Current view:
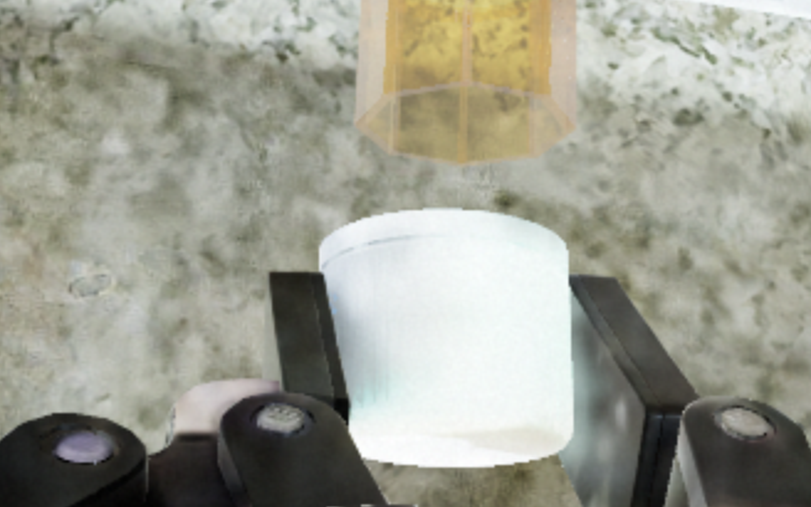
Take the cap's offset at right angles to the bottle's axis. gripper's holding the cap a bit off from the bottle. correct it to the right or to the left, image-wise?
to the right

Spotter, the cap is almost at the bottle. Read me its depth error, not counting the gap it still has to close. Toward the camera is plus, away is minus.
-12.1 mm

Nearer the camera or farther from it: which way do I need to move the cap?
Nearer the camera.

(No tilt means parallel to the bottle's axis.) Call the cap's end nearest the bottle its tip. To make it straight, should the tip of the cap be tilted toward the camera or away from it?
The tip should be tilted 4° toward the camera.

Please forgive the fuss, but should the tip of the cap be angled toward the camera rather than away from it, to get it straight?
Yes

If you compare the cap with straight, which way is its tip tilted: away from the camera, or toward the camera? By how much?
Away from the camera, 4 degrees
